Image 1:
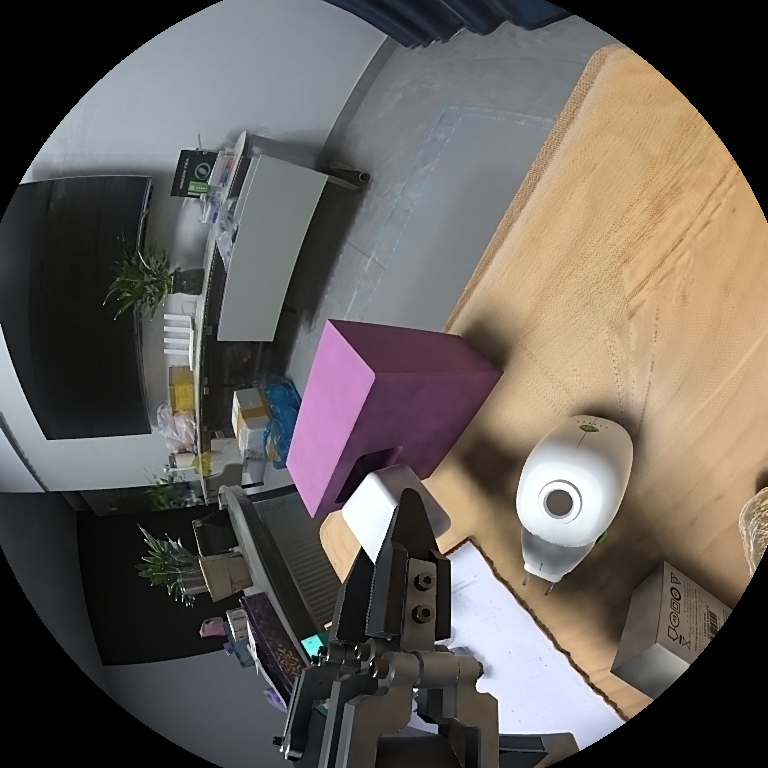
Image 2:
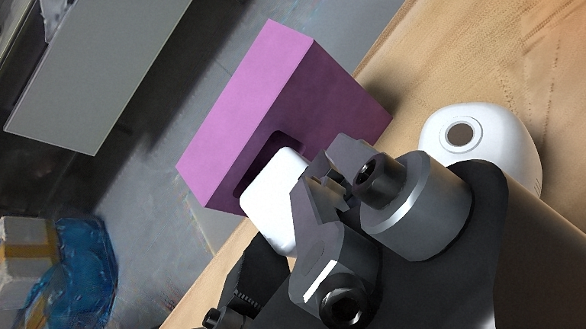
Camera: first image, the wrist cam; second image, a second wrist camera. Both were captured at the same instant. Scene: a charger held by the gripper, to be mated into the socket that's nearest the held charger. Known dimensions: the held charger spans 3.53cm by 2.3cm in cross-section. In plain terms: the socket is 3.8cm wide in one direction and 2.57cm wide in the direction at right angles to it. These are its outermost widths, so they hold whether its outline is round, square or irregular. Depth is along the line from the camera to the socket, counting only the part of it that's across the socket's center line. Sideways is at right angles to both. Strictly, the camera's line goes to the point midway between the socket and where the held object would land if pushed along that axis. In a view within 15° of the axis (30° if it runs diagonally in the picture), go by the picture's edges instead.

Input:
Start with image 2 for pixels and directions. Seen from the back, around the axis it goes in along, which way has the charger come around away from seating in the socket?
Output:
Clockwise
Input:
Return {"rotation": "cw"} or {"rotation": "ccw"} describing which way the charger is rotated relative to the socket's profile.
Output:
{"rotation": "cw"}
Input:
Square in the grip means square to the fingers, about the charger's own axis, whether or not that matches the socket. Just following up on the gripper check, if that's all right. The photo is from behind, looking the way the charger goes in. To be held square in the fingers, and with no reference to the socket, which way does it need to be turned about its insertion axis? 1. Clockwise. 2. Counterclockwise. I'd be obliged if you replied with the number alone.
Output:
2
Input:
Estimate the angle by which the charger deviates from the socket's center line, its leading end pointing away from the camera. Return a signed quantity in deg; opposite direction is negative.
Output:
-4
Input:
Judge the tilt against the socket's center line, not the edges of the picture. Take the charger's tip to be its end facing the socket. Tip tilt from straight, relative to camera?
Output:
4° toward the camera.
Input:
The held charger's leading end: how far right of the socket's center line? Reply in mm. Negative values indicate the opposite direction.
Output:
-2.3
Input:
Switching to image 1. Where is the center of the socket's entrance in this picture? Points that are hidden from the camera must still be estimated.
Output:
[368, 476]
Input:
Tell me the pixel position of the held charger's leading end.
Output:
[369, 485]
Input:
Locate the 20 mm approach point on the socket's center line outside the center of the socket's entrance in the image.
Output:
[391, 511]
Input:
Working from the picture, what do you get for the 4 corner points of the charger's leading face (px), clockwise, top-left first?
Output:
[368, 469], [402, 459], [371, 497], [338, 508]
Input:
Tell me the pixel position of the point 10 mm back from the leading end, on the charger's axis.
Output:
[382, 502]
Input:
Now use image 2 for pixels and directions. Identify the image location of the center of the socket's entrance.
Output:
[270, 170]
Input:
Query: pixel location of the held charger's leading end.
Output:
[271, 177]
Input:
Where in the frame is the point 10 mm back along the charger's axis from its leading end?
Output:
[283, 190]
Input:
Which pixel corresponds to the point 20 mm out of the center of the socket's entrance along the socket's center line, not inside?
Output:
[294, 193]
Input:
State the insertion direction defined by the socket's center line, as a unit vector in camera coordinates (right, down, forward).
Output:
[-0.57, -0.51, 0.65]
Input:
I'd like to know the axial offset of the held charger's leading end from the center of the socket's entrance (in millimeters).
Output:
3.5
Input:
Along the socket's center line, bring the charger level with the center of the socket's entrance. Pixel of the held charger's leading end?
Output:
[267, 174]
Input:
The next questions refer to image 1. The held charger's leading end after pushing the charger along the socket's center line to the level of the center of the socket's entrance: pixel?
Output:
[366, 479]
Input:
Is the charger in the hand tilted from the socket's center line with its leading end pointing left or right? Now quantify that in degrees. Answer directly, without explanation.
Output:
1° left
